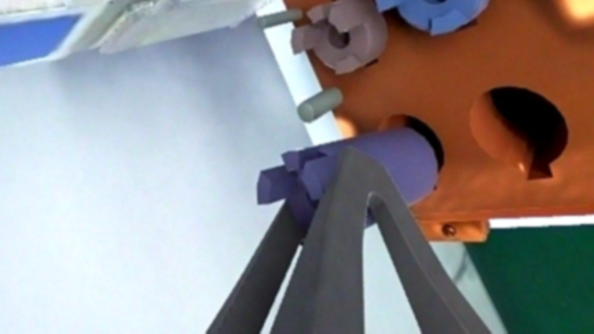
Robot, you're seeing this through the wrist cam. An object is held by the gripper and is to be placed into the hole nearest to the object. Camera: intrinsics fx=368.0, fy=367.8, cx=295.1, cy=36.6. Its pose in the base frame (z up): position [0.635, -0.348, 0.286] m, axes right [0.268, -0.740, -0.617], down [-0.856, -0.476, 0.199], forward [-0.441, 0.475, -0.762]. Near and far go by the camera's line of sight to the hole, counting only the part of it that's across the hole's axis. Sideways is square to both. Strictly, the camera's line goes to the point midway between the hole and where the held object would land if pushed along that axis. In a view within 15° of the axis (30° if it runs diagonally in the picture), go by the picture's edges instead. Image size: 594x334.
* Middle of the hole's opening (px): [410, 152]
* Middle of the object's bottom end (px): [404, 161]
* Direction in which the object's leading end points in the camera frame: [0.72, 0.04, 0.69]
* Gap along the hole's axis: 7.0 mm
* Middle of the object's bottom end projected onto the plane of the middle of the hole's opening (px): [410, 154]
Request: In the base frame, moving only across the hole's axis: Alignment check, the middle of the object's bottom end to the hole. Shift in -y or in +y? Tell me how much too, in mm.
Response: +y, 0.3 mm
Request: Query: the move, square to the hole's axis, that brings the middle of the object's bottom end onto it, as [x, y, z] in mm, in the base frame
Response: [0.4, 0.3, 0.0]
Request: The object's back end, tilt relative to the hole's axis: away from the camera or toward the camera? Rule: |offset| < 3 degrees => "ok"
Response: Toward
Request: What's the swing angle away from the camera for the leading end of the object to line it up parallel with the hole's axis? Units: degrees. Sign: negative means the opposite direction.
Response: -6.6
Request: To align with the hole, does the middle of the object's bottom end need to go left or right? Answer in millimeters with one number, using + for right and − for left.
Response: -0.4
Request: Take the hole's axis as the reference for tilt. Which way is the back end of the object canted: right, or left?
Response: It's canted left.
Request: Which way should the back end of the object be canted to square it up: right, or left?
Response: It should be canted right.
